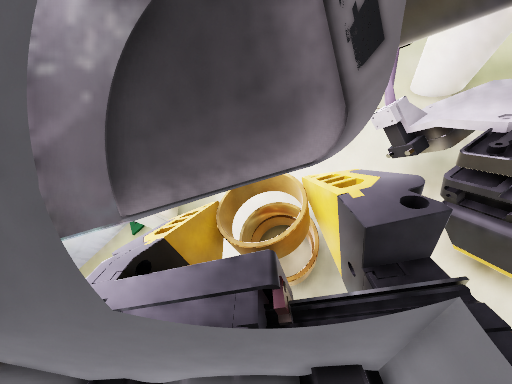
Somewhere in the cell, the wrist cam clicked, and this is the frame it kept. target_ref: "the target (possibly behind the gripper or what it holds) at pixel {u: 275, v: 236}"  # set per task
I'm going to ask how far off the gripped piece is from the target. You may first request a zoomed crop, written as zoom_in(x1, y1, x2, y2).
zoom_in(180, 160, 350, 330)
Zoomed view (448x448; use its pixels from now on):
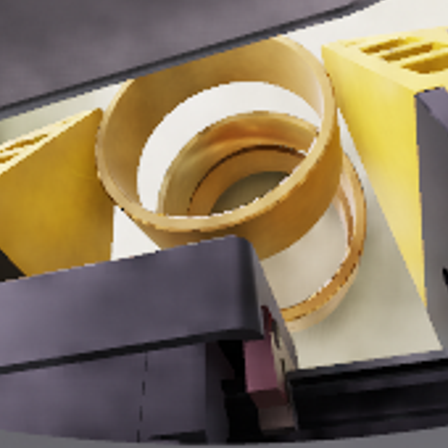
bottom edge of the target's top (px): (261, 326)
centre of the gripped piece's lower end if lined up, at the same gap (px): (244, 189)
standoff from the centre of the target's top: 12.9 mm
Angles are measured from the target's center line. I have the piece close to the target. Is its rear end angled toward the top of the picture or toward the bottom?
Top
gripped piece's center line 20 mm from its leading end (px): (209, 117)
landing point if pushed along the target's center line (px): (237, 170)
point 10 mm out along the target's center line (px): (246, 192)
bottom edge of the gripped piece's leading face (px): (227, 268)
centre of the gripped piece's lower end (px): (228, 155)
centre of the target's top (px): (252, 202)
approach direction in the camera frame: [0.30, 0.53, 0.79]
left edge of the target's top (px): (154, 211)
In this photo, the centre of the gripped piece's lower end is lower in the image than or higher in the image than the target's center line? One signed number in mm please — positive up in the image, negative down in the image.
+11.4
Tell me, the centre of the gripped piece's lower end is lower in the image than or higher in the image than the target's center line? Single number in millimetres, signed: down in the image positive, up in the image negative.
-11.4
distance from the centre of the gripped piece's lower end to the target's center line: 12.2 mm
